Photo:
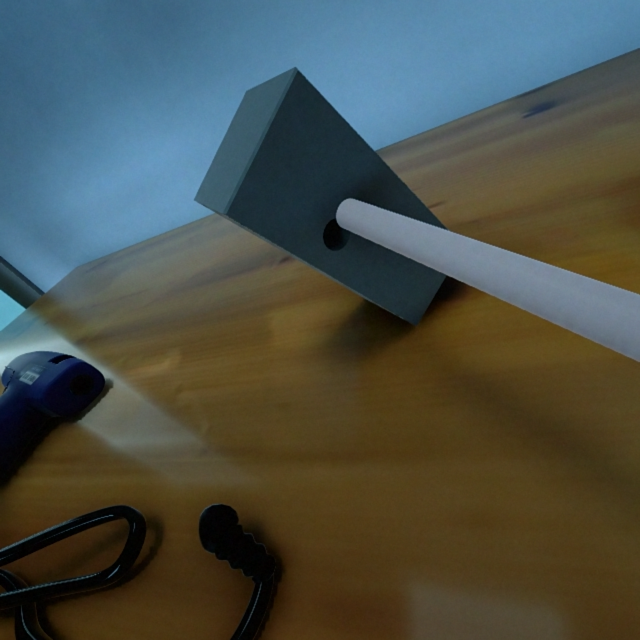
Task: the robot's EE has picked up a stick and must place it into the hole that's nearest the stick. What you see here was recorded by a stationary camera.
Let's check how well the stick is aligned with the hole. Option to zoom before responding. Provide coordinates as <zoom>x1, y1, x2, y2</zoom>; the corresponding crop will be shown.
<zoom>320, 160, 450, 290</zoom>
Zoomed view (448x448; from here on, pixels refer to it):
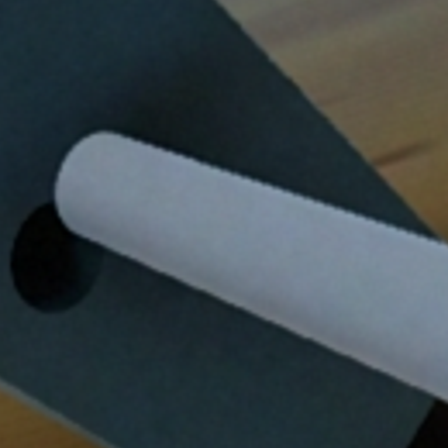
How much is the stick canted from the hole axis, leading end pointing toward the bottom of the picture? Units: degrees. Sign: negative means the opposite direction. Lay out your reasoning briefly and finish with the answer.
Leading end at (92, 183)
20 mm back along its center line: (293, 262)
If it were straight, that would be at (289, 226)
The difference has a component of 32.7 px toward the bottom of the picture
At about 17.83 px/mm, that's 32.7 / 17.83 = 1.8 mm
Its back end leans asin(1.8 / 20) = 5° that way, so its leading end points toward the top of the picture
So: -5
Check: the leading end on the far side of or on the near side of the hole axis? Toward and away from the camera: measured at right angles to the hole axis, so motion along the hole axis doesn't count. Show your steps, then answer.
Leading end at (92, 183), hole at (58, 257)
Gap along the axis ≈ 5.7 mm
Pushed straight in, it lands at (49, 173)
Its miss has a component of 29.8 px to the near side
Scale that way ≈ 10.58 px/mm
Offset = 29.8 / 10.58 = 2.8 mm
So: Near side
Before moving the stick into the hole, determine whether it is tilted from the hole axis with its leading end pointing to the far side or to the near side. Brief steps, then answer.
If it were straight, the stick would be seen about 36° from end-on
It's seen about 40° from end-on
Its back end leans 40 - 36 = 4° to the far side, so its leading end points to the near side
So: Near side
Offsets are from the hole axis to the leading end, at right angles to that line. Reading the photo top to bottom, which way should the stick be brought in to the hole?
Toward the bottom
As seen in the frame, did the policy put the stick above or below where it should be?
Above
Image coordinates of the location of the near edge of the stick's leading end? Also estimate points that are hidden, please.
(55, 172)
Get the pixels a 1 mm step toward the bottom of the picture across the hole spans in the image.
13.1
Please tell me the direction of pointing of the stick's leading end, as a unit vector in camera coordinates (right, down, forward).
[-0.54, -0.47, 0.70]
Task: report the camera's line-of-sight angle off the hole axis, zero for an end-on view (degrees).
35
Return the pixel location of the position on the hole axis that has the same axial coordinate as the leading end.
(100, 270)
